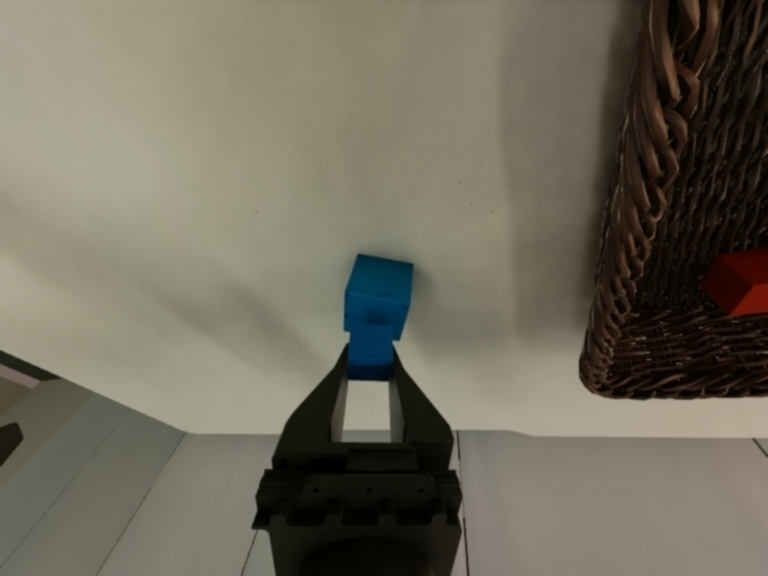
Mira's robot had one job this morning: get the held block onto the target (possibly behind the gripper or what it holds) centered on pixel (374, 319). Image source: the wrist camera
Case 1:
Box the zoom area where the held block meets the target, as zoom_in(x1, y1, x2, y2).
zoom_in(300, 240, 450, 390)
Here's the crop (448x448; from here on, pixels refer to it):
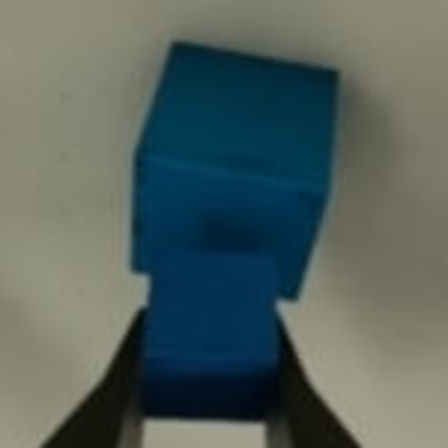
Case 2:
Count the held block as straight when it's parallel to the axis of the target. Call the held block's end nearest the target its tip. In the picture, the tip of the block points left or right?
left
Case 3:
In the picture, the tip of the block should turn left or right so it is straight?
right
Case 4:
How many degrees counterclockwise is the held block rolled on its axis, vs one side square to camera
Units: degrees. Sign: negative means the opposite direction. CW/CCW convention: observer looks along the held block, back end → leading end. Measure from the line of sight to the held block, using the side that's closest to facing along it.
-2
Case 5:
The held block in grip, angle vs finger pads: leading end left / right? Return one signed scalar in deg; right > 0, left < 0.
0
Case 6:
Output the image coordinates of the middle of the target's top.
x=221, y=236
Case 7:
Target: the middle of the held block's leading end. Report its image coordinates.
x=210, y=286
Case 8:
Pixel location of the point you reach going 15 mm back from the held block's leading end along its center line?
x=208, y=339
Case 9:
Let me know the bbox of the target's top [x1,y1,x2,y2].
[128, 155, 332, 305]
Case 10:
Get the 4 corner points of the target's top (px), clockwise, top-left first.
x=131, y=155, x=332, y=192, x=298, y=305, x=128, y=274
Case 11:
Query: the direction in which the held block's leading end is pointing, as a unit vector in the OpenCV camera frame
[-0.01, -0.69, 0.72]
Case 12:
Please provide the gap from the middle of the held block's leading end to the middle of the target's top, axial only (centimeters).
1.81
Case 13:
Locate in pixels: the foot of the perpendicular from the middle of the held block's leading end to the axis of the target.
x=210, y=291
